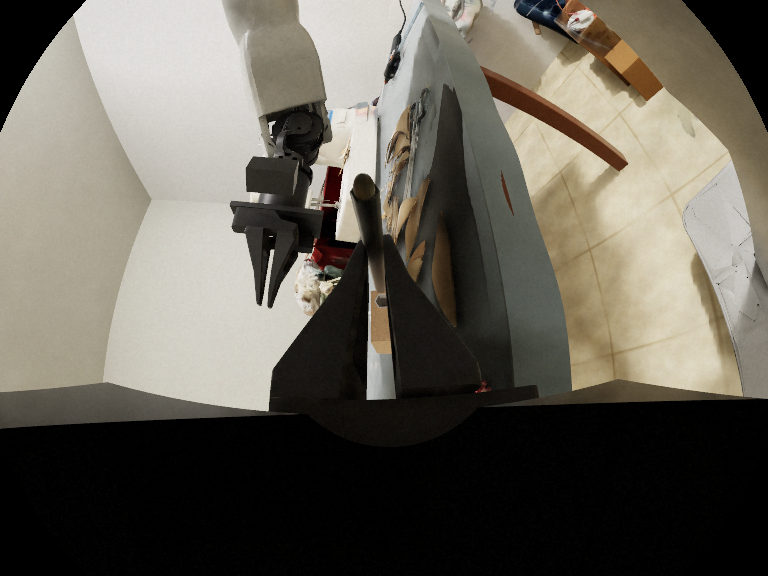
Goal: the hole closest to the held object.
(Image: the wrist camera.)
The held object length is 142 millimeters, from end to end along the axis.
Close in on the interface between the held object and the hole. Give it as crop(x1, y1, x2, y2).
crop(330, 250, 430, 350)
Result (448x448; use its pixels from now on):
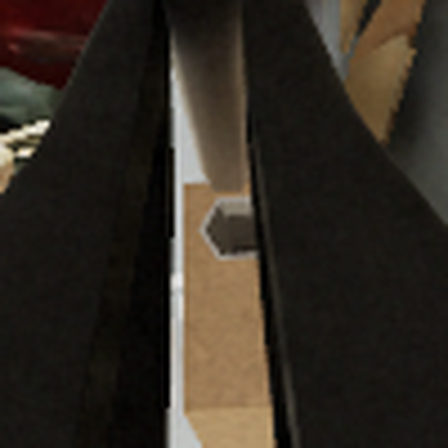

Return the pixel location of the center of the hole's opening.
(236, 227)

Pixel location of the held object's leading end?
(227, 169)

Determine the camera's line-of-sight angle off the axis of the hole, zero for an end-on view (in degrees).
27 degrees

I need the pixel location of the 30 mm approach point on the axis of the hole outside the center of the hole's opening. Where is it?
(214, 147)

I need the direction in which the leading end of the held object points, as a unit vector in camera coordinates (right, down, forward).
[0.02, 0.21, 0.98]

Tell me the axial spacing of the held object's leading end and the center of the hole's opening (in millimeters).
28.8 mm

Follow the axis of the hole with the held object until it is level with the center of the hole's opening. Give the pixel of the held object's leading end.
(247, 243)

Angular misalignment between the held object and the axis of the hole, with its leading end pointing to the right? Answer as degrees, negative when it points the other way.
-1

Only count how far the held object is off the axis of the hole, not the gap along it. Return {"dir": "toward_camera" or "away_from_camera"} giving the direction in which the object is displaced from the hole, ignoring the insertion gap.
{"dir": "toward_camera"}

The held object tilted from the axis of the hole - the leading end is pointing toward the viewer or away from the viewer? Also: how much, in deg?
Away, 17 degrees

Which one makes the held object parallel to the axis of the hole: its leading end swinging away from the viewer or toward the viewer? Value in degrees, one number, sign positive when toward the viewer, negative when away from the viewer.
17

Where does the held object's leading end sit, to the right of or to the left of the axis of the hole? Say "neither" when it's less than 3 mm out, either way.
neither

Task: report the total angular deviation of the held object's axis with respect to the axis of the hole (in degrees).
18 degrees
